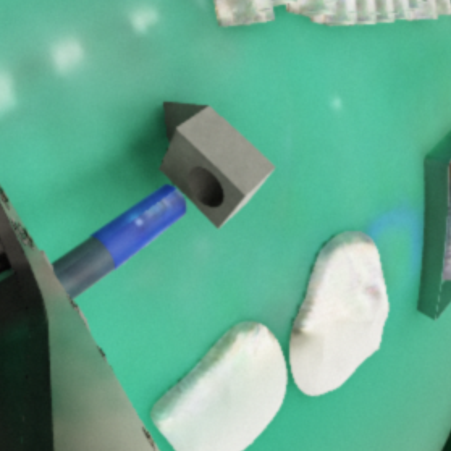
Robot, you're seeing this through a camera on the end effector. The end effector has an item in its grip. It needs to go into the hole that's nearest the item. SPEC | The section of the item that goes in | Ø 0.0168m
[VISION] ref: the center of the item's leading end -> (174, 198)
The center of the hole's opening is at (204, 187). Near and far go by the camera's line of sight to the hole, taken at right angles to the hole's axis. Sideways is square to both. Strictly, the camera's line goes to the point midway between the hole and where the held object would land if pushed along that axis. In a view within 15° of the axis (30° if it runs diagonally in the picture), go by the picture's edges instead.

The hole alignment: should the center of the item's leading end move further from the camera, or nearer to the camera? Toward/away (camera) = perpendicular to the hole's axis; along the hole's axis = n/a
nearer

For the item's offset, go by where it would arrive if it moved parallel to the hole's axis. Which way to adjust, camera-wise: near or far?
Near.

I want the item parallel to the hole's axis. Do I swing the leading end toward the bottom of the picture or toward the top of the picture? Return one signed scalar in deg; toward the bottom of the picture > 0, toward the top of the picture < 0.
-0.8

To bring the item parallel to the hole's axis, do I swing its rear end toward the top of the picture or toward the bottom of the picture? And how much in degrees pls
down, 0.8°
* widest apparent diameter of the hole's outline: 47 px
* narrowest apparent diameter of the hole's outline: 28 px
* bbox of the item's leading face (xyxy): [161, 182, 188, 214]

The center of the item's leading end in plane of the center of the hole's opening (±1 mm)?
no
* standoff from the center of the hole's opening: 0.94 cm
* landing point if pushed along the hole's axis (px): (188, 188)
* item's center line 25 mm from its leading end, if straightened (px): (134, 230)
